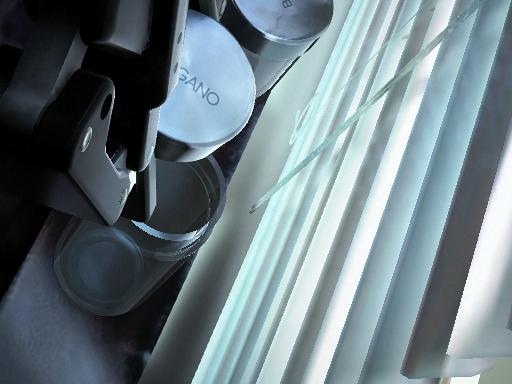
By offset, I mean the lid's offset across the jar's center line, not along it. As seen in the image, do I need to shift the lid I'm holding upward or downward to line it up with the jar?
downward
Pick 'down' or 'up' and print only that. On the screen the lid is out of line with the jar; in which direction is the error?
up
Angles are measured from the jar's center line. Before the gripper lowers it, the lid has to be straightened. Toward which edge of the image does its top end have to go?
Left
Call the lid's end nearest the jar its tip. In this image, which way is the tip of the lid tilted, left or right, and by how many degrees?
Left, 6 degrees
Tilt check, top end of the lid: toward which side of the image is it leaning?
Right
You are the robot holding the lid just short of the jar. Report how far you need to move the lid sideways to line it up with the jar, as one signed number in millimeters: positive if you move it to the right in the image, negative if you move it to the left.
+12.0 mm
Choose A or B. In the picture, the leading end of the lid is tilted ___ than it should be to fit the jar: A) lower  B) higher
B
